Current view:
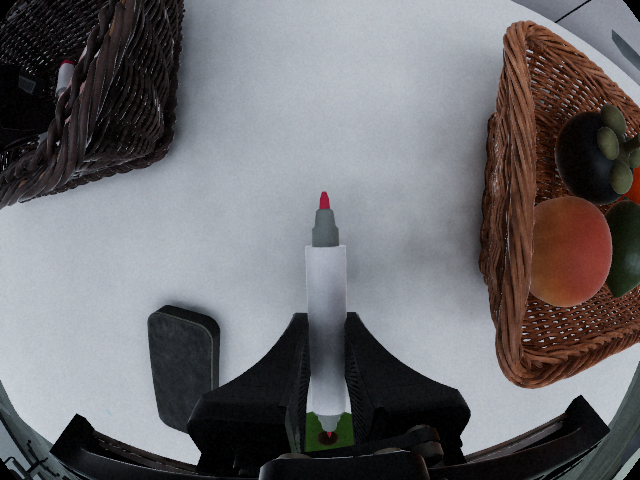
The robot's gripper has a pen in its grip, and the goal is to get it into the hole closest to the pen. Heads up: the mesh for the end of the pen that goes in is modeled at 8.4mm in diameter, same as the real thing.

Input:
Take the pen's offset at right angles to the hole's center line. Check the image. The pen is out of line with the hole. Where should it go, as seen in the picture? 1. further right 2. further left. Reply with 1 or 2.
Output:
2
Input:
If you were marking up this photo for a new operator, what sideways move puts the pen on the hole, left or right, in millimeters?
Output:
Left, 0.9 mm
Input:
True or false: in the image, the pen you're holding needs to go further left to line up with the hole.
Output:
True
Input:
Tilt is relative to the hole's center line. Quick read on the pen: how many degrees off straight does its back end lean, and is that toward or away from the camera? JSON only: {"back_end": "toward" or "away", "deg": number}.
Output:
{"back_end": "away", "deg": 3}
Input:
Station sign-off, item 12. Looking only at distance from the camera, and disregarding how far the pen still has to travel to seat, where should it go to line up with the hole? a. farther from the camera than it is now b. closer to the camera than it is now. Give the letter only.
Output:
a
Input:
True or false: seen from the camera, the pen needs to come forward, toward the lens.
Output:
False
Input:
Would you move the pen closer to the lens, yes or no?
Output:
No
